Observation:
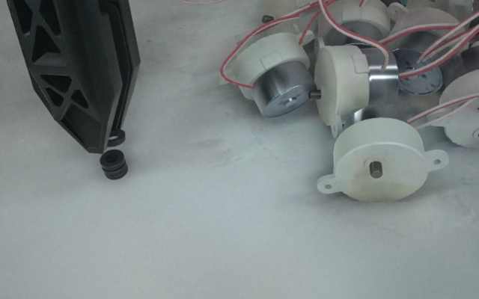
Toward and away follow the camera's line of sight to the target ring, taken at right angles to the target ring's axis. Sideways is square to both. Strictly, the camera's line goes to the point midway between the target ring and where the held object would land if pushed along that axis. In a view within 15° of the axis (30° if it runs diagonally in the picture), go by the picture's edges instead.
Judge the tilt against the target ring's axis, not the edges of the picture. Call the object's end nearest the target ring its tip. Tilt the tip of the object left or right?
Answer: Right
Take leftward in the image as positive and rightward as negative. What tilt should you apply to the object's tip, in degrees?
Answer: -5°
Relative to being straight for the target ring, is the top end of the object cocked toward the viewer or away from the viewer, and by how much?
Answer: Away from the viewer, 10°
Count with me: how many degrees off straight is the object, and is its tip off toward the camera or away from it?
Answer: 10 degrees, toward the camera.
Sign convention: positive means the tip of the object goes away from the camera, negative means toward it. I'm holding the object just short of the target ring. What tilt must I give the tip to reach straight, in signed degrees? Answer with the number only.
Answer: 10
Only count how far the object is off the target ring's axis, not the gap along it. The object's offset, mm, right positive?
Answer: 3 mm
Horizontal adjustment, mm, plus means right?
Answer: -3 mm
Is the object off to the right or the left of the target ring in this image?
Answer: The right
